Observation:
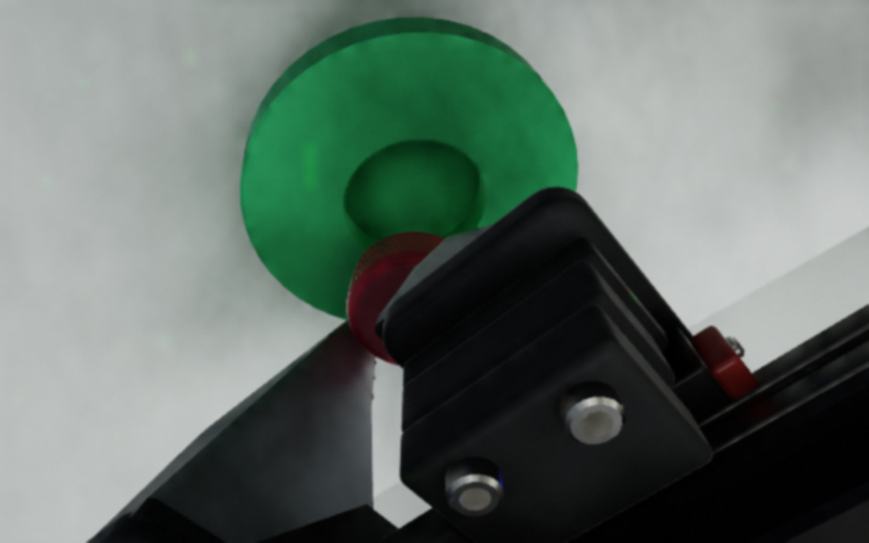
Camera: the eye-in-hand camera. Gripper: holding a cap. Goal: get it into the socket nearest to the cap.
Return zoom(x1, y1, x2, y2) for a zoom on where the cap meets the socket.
zoom(220, 50, 590, 420)
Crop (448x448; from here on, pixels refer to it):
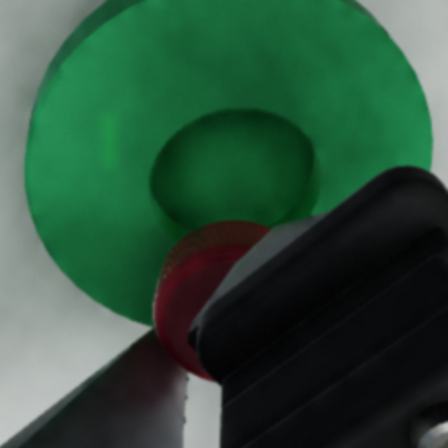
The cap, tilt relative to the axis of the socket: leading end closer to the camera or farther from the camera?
Farther
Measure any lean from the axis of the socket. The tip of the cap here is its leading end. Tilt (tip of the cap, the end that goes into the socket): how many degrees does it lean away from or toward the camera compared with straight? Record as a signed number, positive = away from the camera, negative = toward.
13°
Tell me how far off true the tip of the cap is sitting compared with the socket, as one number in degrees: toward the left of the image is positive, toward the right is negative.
-7°
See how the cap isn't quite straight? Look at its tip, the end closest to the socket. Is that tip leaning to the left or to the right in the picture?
Right
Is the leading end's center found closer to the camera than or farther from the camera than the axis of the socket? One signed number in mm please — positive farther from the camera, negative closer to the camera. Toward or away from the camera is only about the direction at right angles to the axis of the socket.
19
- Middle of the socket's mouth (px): (236,188)
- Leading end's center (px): (235,290)
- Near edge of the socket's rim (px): (219,110)
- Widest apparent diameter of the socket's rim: 175 px
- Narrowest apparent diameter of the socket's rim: 147 px
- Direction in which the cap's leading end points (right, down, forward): [0.00, -0.46, 0.89]
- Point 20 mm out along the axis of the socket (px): (252,250)
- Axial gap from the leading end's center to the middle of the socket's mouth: 8 mm
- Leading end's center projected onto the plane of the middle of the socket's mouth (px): (230,267)
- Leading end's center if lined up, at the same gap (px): (242,210)
